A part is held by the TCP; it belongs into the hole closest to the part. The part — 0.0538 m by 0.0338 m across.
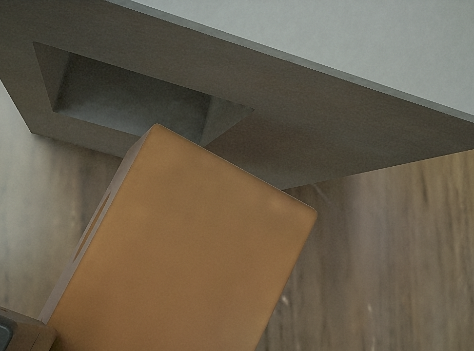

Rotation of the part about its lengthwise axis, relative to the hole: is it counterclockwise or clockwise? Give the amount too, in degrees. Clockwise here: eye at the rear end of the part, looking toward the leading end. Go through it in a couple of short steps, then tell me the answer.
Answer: Across its leading end, its midline runs from [140, 136] to [274, 208]
Matched to the hole, that would run from [139, 136] to [275, 208]
So it's rolled about 2° clockwise
Answer: clockwise, 2°
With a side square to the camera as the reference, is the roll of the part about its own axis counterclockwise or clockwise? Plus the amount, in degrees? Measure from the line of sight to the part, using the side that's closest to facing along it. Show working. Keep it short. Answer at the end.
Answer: Across its leading end, its midline runs from [140, 136] to [274, 208]
Square to the camera, that would run from [139, 138] to [278, 208]
So it's rolled about 10° clockwise
Answer: clockwise, 10°
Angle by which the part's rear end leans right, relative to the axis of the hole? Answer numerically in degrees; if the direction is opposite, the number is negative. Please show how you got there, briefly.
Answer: Leading end at [209, 173]
30 mm back along its center line: [145, 299]
If it were straight, that would be at [175, 310]
The difference has a component of 31.7 px left
At about 4.77 px/mm, that's 31.7 / 4.77 = 6.6 mm
Its rear end leans asin(6.6 / 30) = 13° that way, so its leading end points right
Answer: -13
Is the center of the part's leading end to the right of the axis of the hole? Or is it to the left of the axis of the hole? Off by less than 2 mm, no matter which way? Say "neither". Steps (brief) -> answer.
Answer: Leading end at [209, 173], hole at [135, 110]
Gap along the axis ≈ 8.8 mm
Pushed straight in, it lands at [219, 135]
Its miss has a component of 87.0 px right
Scale that way ≈ 4.66 px/mm
Offset = 87.0 / 4.66 = 18.7 mm
Answer: right
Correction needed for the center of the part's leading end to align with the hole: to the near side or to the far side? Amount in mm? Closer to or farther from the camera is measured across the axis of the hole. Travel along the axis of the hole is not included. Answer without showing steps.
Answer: near side, 1.9 mm
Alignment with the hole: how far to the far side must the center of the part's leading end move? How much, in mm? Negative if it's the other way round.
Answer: -1.9
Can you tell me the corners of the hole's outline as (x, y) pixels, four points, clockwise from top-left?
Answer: [31, 40], [256, 109], [196, 152], [52, 111]
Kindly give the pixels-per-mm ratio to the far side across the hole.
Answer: 1.1
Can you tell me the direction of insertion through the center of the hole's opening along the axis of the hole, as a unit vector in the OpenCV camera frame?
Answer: [0.23, -0.96, 0.15]
